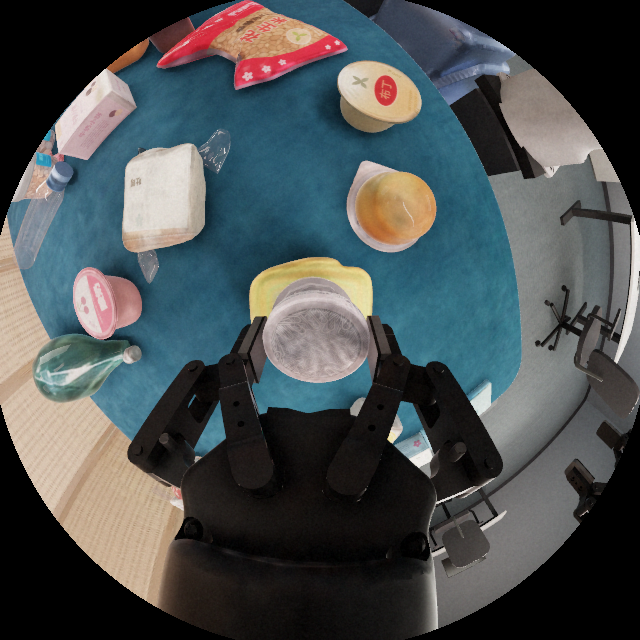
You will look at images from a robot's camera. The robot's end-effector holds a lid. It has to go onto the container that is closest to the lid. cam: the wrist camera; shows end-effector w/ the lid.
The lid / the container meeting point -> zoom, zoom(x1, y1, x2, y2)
zoom(210, 190, 410, 390)
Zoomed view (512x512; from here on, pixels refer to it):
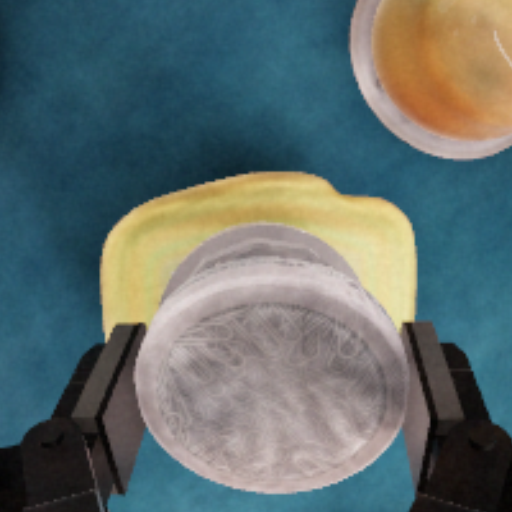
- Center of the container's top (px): [267, 342]
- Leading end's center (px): [273, 376]
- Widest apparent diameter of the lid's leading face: 262 px
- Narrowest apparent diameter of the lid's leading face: 211 px
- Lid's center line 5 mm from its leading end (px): [272, 389]
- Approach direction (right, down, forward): [-0.11, -0.34, 0.93]
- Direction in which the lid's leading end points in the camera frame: [0.03, -0.54, 0.84]
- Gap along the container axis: 24 mm
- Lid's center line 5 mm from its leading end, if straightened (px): [275, 385]
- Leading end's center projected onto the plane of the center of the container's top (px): [264, 340]
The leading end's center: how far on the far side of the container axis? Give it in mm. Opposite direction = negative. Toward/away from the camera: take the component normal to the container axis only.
-1
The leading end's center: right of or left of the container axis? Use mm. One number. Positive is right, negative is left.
0
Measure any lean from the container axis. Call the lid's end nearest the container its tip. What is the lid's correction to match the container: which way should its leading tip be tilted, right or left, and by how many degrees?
Left, 10 degrees
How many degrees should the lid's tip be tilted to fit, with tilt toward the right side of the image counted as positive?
-10°
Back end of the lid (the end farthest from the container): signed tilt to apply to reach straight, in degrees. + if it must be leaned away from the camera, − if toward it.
-11°
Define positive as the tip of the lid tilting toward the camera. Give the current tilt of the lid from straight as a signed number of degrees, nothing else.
11
